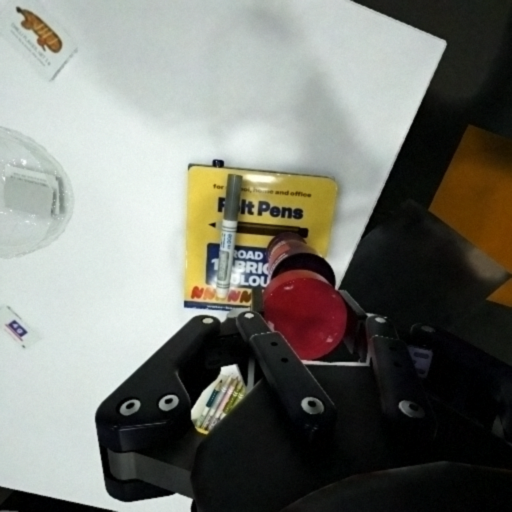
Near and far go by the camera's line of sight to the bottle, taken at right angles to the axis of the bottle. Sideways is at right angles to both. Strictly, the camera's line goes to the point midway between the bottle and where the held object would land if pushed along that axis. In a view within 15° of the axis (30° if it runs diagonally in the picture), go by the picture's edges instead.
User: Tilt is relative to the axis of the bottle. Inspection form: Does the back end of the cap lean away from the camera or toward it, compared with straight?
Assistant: The back end leans 5.0° toward the camera.

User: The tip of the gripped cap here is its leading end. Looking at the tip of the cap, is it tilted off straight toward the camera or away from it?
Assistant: Away

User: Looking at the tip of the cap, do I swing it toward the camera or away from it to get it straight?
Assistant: Toward

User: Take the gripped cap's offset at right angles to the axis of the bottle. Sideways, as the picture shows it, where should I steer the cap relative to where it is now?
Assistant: Further right
